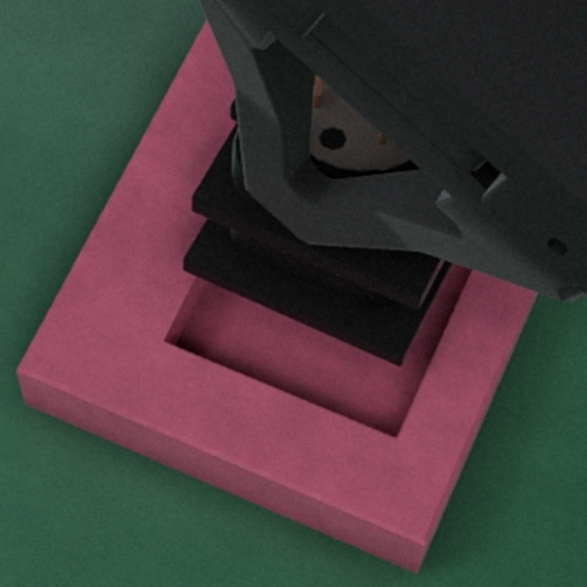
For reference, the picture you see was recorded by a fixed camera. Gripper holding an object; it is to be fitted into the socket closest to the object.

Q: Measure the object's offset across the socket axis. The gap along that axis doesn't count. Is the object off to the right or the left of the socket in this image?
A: The right

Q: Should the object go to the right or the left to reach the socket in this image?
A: The left

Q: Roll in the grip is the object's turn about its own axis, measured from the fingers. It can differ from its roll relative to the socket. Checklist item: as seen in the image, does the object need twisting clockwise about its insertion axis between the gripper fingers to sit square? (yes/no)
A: Yes

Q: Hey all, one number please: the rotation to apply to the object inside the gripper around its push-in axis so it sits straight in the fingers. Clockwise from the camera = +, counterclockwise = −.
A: 9°

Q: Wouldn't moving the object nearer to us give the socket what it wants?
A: Yes

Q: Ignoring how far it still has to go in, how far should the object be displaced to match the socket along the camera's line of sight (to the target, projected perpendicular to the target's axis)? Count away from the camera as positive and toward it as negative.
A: -9.9 mm

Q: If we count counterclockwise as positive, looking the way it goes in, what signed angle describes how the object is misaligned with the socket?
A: -2°

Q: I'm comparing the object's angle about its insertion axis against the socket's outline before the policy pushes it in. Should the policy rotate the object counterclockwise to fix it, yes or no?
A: Yes.

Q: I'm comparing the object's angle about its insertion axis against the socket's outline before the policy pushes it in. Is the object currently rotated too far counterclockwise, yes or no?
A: No.

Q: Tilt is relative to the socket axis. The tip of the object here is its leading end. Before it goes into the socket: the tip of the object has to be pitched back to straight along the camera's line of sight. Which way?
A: Away from the lens
